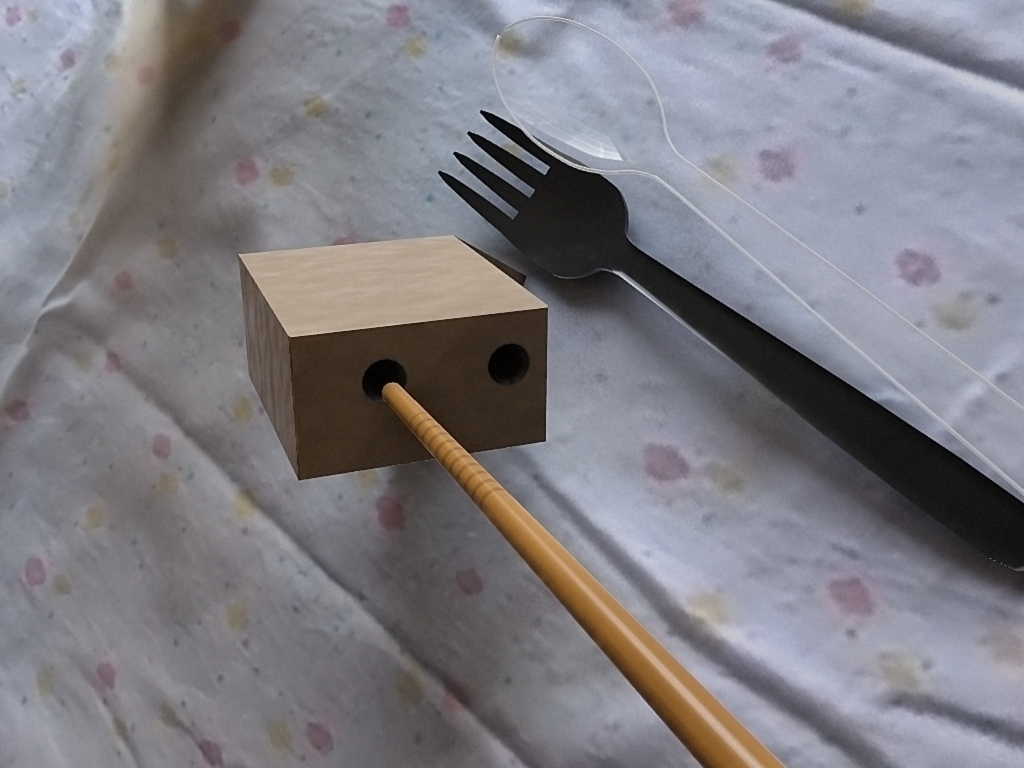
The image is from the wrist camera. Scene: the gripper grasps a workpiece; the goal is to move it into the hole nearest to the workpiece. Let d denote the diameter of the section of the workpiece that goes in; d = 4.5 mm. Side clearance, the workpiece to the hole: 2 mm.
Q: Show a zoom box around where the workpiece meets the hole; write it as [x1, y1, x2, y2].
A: [300, 290, 470, 460]
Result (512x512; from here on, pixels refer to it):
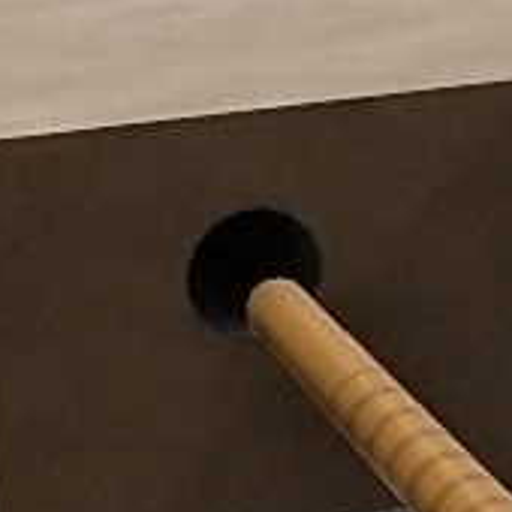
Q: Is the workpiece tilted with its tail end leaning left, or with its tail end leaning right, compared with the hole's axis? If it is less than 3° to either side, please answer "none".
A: right
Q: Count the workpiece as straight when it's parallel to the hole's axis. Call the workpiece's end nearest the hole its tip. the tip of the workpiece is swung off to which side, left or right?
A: left
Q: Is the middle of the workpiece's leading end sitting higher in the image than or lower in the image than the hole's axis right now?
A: higher
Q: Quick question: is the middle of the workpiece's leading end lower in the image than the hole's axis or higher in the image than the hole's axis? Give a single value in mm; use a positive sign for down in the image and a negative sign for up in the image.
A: -4.2
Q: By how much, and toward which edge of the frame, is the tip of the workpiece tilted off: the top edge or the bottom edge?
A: 4° toward the top edge
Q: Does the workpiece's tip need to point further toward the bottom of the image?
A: Yes
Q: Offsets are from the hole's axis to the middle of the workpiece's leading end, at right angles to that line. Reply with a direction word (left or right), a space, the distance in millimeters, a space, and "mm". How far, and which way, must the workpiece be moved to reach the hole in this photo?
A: right 3.0 mm
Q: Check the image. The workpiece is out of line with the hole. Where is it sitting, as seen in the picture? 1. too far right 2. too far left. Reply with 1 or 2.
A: 2
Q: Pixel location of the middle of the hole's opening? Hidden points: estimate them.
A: [254, 273]
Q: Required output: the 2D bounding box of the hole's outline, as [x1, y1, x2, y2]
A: [187, 209, 320, 337]
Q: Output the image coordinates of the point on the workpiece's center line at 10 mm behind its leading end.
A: [334, 369]
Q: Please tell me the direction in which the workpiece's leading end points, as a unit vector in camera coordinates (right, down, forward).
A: [-0.46, -0.40, 0.80]
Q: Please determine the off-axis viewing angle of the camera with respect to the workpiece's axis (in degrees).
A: 33
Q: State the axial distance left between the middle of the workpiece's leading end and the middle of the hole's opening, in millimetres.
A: 14.3
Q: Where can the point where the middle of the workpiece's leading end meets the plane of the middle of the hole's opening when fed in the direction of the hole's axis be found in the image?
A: [204, 216]
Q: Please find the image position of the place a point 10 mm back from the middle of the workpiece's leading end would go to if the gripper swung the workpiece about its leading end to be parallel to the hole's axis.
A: [314, 360]
